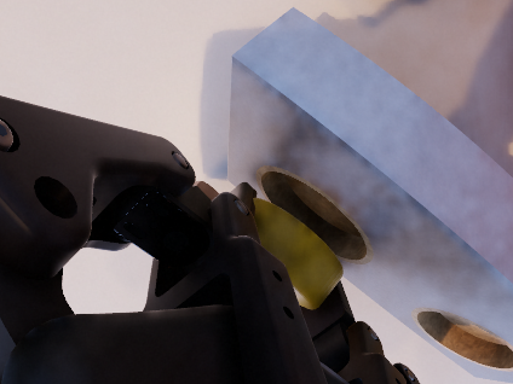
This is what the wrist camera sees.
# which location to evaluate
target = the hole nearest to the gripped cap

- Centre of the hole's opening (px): x=311, y=218
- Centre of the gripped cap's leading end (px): x=296, y=237
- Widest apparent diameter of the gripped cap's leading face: 121 px
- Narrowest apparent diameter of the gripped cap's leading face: 31 px
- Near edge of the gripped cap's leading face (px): x=307, y=223
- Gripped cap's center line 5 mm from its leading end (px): x=286, y=248
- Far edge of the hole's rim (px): x=300, y=232
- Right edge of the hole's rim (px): x=362, y=259
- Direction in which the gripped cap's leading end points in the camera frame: [0.65, -0.66, 0.37]
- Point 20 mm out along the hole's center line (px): x=272, y=265
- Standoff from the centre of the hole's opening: 5.8 mm
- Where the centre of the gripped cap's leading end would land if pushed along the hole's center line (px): x=306, y=225
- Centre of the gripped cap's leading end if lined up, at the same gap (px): x=300, y=231
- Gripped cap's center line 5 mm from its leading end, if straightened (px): x=286, y=248
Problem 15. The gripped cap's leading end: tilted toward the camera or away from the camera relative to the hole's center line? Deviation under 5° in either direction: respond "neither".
neither
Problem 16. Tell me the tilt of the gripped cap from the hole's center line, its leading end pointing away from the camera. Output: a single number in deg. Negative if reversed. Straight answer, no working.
-0.3
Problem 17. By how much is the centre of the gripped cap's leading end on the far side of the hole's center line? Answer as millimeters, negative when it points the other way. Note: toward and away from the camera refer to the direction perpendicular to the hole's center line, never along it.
9.2
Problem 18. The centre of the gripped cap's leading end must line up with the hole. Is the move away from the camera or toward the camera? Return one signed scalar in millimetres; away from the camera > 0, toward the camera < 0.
-9.2
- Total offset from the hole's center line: 9.2 mm
